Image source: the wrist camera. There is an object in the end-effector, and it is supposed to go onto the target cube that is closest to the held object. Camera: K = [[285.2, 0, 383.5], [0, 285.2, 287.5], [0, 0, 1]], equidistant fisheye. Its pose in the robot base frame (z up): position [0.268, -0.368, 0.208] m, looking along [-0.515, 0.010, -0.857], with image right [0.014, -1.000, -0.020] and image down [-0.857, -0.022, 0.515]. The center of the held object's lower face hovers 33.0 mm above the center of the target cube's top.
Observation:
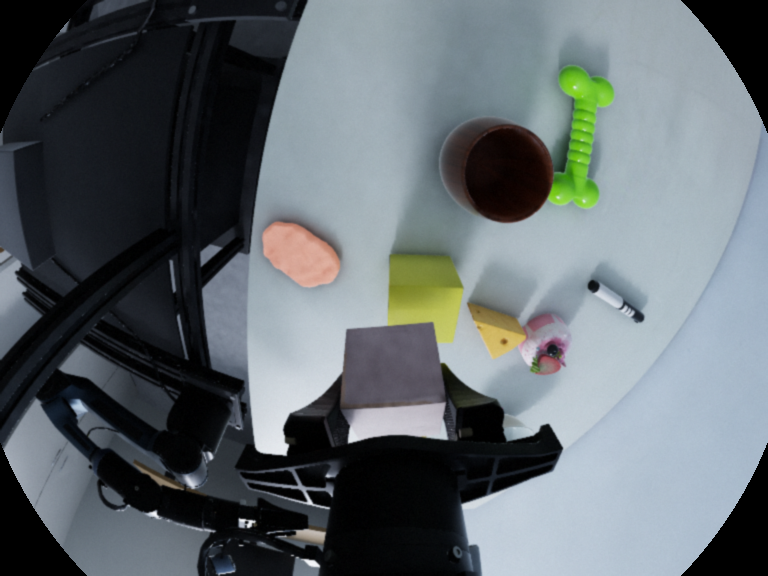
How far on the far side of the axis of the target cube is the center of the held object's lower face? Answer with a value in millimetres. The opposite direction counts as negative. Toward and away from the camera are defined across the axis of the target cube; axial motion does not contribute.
4.0
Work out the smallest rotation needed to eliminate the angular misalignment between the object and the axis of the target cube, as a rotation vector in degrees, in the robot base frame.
[-2, 11, 0]
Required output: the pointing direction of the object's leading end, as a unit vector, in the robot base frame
[0.19, 0.04, -0.98]
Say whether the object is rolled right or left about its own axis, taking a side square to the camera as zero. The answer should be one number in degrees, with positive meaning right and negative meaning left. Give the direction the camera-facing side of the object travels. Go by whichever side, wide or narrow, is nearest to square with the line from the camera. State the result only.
-3
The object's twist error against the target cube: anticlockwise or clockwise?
The twist error is anticlockwise.
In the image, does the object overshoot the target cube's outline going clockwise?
No.
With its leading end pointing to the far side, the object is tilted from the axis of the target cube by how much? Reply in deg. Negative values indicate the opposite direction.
-11
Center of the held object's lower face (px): (393, 350)
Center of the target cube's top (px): (423, 317)
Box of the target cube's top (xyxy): [387, 285, 464, 343]
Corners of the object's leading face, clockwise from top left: (346, 328), (433, 321), (431, 367), (360, 372)
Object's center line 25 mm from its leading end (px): (394, 379)
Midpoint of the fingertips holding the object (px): (394, 381)
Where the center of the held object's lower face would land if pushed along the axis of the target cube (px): (392, 323)
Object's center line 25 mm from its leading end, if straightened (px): (393, 375)
